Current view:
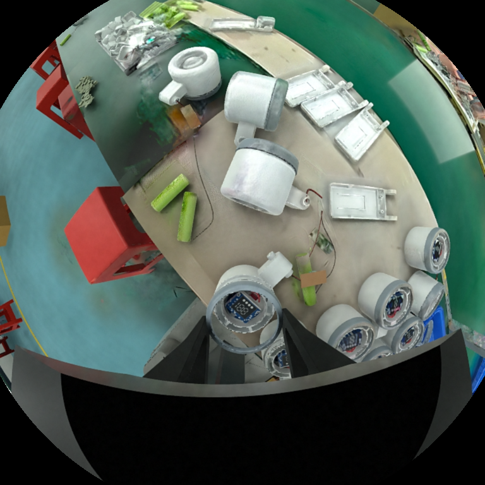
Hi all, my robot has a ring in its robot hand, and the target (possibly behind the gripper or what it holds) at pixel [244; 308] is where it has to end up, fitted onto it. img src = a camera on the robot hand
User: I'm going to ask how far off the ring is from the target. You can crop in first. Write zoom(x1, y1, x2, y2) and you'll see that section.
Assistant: zoom(170, 240, 310, 380)
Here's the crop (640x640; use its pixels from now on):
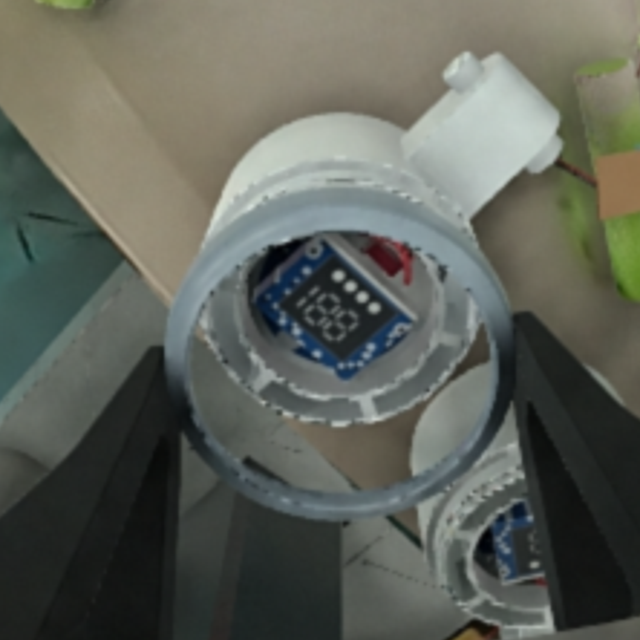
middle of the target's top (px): (339, 314)
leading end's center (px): (340, 353)
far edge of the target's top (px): (339, 428)
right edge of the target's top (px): (476, 312)
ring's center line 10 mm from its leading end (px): (341, 376)
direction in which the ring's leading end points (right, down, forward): [0.00, 0.01, 1.00]
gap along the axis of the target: 15 mm
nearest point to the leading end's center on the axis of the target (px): (339, 352)
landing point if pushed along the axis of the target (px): (340, 316)
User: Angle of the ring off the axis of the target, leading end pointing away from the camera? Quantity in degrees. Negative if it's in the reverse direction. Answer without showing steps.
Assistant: +6
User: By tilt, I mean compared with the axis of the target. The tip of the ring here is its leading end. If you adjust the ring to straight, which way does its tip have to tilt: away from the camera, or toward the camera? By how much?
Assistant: Toward the camera, 6 degrees
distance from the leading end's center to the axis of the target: 0 mm
